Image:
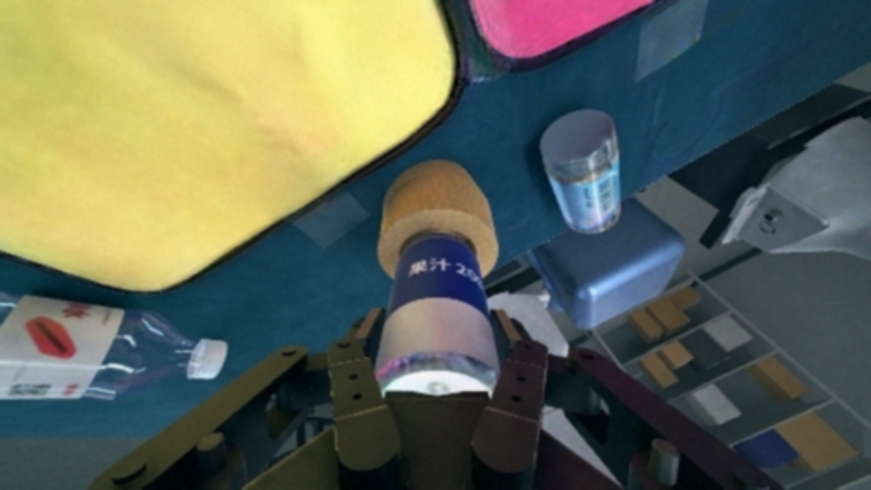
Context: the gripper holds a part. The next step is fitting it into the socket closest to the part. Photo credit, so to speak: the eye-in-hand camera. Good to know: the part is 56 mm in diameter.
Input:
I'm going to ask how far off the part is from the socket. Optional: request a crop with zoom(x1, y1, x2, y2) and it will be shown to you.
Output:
zoom(230, 160, 550, 480)
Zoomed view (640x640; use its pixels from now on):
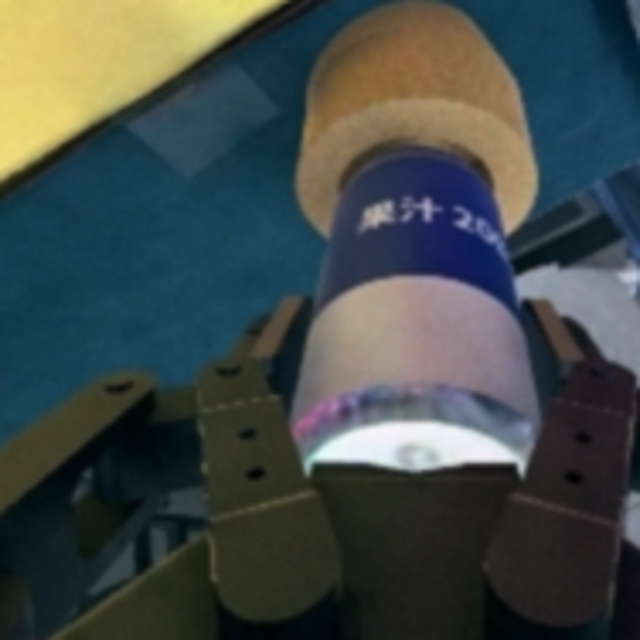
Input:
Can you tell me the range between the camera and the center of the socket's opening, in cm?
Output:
21.1 cm
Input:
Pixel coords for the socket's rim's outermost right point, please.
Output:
(494, 193)
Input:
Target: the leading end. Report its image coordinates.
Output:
(417, 206)
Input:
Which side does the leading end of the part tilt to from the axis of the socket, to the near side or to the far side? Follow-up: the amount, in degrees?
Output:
12.6° to the far side
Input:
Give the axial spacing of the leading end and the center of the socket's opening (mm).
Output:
8.0
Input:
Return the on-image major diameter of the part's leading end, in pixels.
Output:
139
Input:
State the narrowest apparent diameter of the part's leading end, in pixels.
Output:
113
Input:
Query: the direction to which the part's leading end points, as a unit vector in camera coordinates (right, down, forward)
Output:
[0.01, -0.53, 0.85]
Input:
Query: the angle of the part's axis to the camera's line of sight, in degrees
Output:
35.8
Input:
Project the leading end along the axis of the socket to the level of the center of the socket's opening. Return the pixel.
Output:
(416, 189)
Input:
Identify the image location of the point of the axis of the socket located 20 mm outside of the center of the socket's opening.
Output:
(417, 237)
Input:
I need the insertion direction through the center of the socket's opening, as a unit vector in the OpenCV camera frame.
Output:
[-0.01, -0.71, 0.71]
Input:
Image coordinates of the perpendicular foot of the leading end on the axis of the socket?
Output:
(416, 211)
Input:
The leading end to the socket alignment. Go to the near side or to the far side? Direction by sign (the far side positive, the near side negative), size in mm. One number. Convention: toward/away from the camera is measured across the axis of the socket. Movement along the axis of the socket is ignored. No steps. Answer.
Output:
2.6
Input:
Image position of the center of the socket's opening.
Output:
(416, 194)
